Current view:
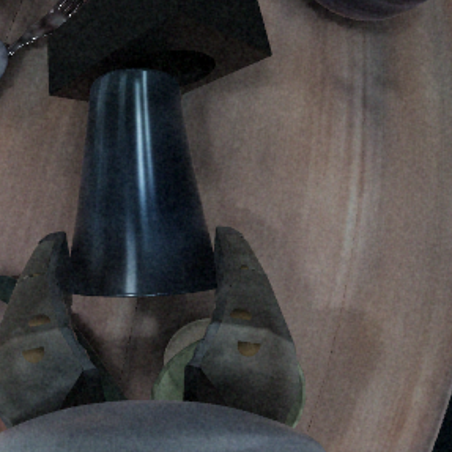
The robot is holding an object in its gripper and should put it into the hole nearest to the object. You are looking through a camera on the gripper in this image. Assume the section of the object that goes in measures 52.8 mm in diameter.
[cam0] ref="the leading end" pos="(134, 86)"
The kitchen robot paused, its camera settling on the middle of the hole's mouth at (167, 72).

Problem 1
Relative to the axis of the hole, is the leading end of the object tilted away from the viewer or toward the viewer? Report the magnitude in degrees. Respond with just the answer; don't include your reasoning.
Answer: away, 4.0°

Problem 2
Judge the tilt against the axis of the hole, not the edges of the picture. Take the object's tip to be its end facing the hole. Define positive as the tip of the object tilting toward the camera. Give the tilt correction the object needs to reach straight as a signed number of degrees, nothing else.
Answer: 4.0

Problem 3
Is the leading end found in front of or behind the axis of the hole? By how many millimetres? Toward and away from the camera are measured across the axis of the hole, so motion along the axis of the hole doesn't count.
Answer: Unclear from this view: somewhere between 4.0 mm in front and 6.0 mm behind. I'd look again from closer, or from another side.

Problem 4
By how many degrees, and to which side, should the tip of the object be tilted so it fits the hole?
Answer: 4.7° to the left

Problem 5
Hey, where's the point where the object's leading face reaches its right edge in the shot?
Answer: (178, 83)

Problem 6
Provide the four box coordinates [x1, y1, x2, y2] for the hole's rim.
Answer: [120, 50, 215, 89]

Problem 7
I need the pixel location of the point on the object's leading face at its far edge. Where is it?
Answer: (138, 102)

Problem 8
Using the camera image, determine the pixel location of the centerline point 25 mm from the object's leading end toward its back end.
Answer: (136, 129)

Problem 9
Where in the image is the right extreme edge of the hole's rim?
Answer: (215, 66)

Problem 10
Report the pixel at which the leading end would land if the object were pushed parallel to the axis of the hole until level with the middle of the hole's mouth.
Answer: (133, 74)

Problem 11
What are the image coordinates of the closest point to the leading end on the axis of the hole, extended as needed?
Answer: (169, 83)
